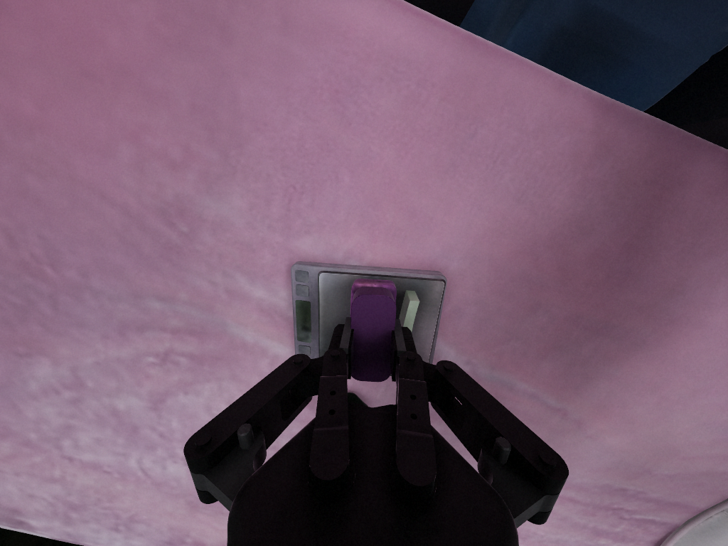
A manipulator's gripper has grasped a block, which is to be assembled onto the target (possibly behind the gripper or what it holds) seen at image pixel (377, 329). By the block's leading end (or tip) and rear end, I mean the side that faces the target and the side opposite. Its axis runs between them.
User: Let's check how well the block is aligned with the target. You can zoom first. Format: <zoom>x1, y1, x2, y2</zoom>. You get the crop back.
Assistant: <zoom>260, 190, 500, 430</zoom>
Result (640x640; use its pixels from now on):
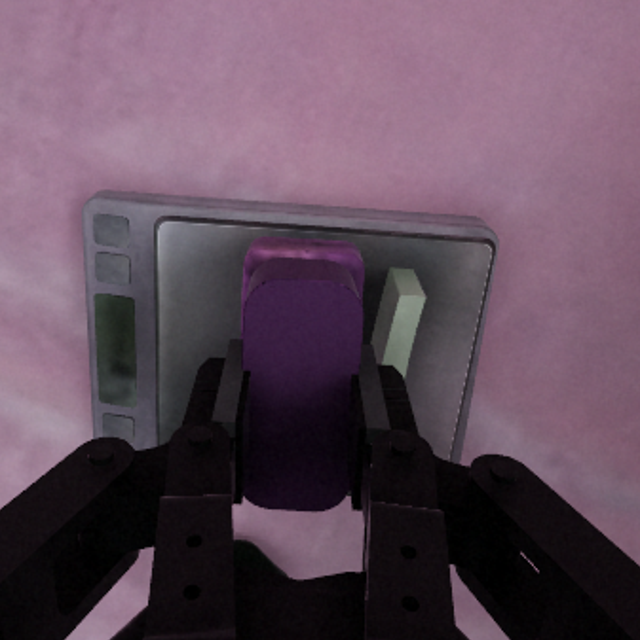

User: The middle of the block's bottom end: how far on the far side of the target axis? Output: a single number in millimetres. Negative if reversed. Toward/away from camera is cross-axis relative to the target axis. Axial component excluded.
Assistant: -16.6

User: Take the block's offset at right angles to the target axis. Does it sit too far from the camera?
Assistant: No.

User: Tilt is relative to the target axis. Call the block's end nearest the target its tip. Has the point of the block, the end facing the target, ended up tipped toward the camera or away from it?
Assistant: Away from it

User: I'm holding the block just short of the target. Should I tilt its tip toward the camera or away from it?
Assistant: Toward the camera.

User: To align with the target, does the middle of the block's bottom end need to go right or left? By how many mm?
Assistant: 3.9 mm right

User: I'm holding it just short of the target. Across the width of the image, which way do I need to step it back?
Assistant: To the right.

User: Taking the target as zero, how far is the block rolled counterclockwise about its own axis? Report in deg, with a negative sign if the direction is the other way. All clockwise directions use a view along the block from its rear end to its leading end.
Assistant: 0.6

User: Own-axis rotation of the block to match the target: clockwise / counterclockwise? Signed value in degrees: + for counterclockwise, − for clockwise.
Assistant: -0.6

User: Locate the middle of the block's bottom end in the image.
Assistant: [299, 339]

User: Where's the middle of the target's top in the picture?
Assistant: [313, 372]

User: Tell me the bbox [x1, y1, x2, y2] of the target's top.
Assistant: [152, 217, 499, 503]

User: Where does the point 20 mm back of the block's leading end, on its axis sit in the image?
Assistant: [299, 366]

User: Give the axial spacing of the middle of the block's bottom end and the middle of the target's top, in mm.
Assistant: 7.8

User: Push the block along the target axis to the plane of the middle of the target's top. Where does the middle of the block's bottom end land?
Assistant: [298, 327]
